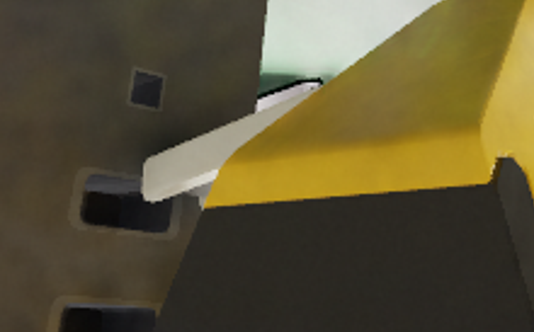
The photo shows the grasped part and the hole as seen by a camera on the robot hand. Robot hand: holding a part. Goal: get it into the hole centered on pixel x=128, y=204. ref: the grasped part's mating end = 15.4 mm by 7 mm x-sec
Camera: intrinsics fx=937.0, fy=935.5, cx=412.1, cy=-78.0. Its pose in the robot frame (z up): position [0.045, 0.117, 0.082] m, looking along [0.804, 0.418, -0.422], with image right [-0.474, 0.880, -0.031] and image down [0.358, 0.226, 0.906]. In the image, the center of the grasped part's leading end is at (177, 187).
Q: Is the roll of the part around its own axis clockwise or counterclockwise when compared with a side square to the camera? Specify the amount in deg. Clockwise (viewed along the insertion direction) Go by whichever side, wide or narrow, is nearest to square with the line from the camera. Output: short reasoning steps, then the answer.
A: Across its leading end, its midline runs from (176, 209) to (178, 166)
Square to the camera, that would run from (183, 208) to (170, 167)
So it's rolled about 26° clockwise
Answer: 26 degrees clockwise
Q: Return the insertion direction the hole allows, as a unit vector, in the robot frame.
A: [0.95, -0.30, 0.00]
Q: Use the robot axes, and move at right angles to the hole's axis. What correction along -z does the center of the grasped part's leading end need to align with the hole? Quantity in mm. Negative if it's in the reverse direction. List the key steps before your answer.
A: Move down in the image ≈ 1.4 mm, along [0.08, 0.25, 0.96]
Move farther from the camera ≈ -7.8 mm, along [0.29, 0.92, -0.26]
z: 1.4 × 0.96 + -7.8 × -0.26 = 3.4 mm
Answer: -3.4
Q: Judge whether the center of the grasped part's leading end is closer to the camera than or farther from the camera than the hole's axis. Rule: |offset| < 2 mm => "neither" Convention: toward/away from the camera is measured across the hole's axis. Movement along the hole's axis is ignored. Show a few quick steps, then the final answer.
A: Leading end at (177, 187), hole at (128, 204)
Gap along the axis ≈ 2.1 mm
Pushed straight in, it lands at (170, 188)
Its miss has a component of 42.7 px farther from the camera
Scale that way ≈ 5.49 px/mm
Offset = 42.7 / 5.49 = 7.8 mm
Answer: Farther
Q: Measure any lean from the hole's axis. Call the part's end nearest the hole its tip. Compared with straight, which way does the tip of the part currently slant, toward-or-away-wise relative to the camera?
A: Toward the camera
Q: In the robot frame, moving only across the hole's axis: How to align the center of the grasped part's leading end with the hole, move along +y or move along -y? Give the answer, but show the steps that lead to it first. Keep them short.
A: Move down in the image ≈ 1.4 mm, along [0.08, 0.25, 0.96]
Move farther from the camera ≈ -7.8 mm, along [0.29, 0.92, -0.26]
y: 1.4 × 0.25 + -7.8 × 0.92 = -6.8 mm
Answer: -y
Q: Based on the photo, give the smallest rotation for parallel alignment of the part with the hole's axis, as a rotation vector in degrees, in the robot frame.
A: [3, 9, 5]
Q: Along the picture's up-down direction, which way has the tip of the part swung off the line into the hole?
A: Downward
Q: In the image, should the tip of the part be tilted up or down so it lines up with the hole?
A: up
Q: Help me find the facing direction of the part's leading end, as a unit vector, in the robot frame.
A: [0.91, -0.38, 0.17]
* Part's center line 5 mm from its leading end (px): (197, 180)
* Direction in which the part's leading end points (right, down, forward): [-0.77, 0.39, 0.50]
